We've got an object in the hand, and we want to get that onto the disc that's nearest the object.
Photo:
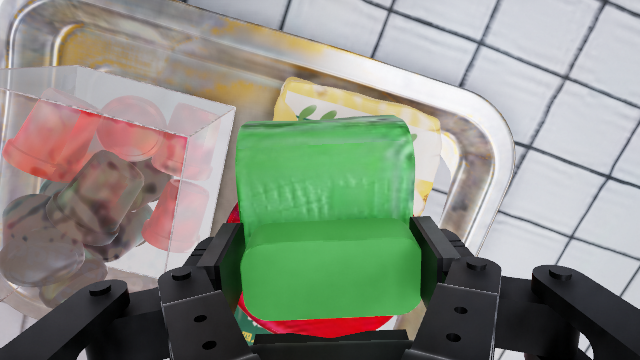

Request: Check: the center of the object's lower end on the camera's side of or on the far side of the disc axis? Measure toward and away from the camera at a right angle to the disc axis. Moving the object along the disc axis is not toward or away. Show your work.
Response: Leading end at [323, 189], disc at [322, 261]
Gap along the axis ≈ 2.7 mm
Pushed straight on, it lands at [323, 187]
Its miss has a component of 74.2 px towards the camera
Scale that way ≈ 1.99 px/mm
Offset = 74.2 / 1.99 = 37.3 mm
Answer: Camera's side
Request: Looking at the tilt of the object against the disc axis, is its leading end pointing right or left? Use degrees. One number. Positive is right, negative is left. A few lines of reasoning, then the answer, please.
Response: Leading end at [323, 189]
50 mm back along its center line: [325, 231]
If it were straight, that would be at [323, 236]
The difference has a component of 1.5 px right
At about 3.04 px/mm, that's 1.5 / 3.04 = 0.5 mm
Its rear end leans asin(0.5 / 50) = 1° that way, so its leading end points left
Answer: -1
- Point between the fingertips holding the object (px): [327, 246]
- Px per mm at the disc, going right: 2.1
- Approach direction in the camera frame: [0.00, -0.29, 0.96]
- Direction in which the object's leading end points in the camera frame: [-0.01, -0.26, 0.97]
